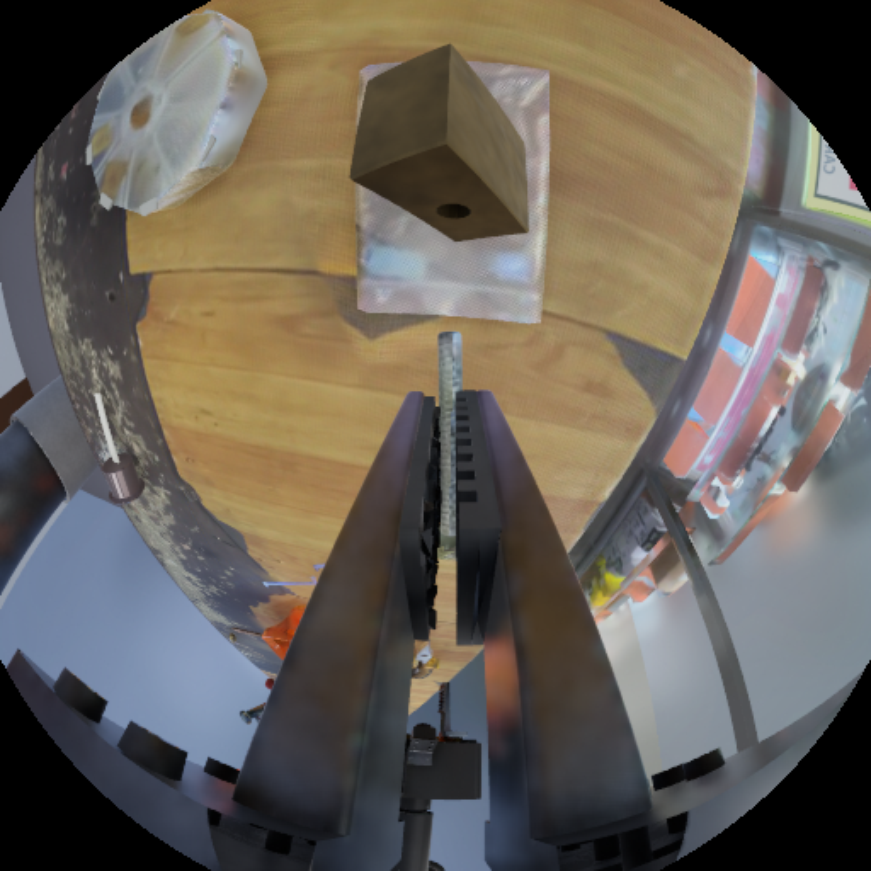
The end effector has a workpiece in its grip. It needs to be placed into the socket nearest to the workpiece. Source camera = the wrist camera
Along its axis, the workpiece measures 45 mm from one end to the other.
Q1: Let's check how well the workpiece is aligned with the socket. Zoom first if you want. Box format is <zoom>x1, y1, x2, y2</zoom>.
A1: <zoom>170, 20, 600, 450</zoom>
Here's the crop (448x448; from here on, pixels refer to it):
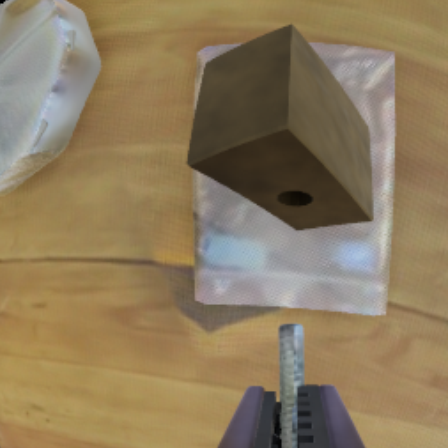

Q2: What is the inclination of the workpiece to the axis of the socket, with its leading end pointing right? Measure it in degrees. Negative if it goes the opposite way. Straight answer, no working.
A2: -3

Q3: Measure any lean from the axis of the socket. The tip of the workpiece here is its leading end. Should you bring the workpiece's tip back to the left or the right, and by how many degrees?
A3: The right, 3°

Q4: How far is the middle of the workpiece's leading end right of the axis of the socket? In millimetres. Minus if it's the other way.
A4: 0.1

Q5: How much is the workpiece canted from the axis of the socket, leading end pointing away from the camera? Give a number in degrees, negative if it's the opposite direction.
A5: 2

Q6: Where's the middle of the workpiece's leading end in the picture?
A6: (290, 324)

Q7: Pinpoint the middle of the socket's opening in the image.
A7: (294, 198)

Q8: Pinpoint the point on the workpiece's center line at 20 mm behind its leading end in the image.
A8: (292, 430)

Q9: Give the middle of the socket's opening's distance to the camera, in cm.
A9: 7.5 cm

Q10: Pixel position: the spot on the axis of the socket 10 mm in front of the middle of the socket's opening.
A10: (293, 243)

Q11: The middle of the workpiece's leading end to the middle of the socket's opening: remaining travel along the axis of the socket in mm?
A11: 26.4 mm

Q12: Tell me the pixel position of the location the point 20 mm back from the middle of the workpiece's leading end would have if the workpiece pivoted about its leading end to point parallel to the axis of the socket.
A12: (286, 429)

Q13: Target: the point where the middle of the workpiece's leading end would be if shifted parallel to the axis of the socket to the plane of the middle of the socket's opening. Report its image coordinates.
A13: (295, 199)
